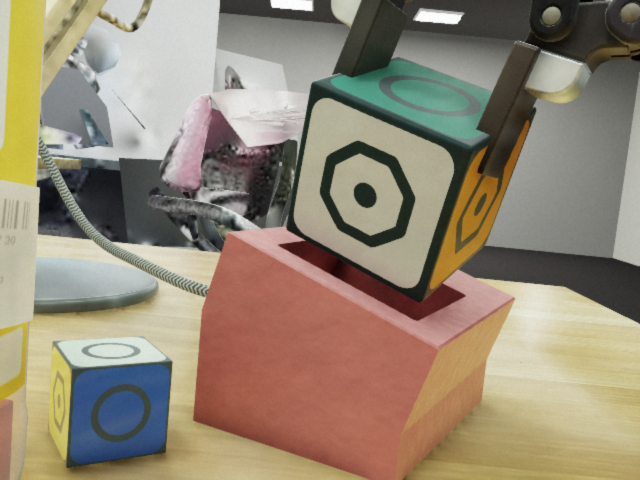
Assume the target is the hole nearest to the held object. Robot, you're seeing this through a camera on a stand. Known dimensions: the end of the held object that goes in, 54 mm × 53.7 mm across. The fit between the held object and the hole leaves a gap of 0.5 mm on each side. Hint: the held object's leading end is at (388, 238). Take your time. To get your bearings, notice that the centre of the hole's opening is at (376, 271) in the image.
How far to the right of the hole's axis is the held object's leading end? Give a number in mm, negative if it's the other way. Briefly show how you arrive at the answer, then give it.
Leading end at (388, 238), hole at (376, 271)
Gap along the axis ≈ 12.9 mm
Pushed straight in, it lands at (375, 270)
Its miss has a component of 1.5 px left
Scale that way ≈ 2.8 px/mm
Offset = 1.5 / 2.8 = 0.5 mm
Answer: -0.5
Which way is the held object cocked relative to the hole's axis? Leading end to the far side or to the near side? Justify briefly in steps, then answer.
If it were straight, the held object would be seen about 77° from end-on
It's seen about 60° from end-on
Its rear end leans 77 - 60 = 17° to the near side, so its leading end points to the far side
Answer: far side
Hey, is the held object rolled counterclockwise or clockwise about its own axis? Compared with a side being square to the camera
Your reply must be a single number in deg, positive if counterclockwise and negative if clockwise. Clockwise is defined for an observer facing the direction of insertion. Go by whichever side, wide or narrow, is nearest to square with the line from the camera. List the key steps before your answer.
Across its leading end, its midline runs from (327, 206) to (456, 273)
Square to the camera, that would run from (315, 218) to (463, 259)
So it's rolled about 23° clockwise
Answer: -23
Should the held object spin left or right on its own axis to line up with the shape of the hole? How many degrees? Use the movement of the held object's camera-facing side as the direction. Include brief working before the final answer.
Across its leading end, its midline runs from (327, 206) to (456, 273)
Matched to the hole, that would run from (327, 207) to (456, 272)
So it's rolled about 1° left
Answer: 1 degree right
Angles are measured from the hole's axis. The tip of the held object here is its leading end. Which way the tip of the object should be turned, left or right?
It should be turned to the left.
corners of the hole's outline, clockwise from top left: (275, 244), (347, 234), (467, 295), (416, 321)
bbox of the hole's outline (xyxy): [275, 234, 467, 321]
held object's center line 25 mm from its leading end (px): (406, 175)
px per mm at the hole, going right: 2.8
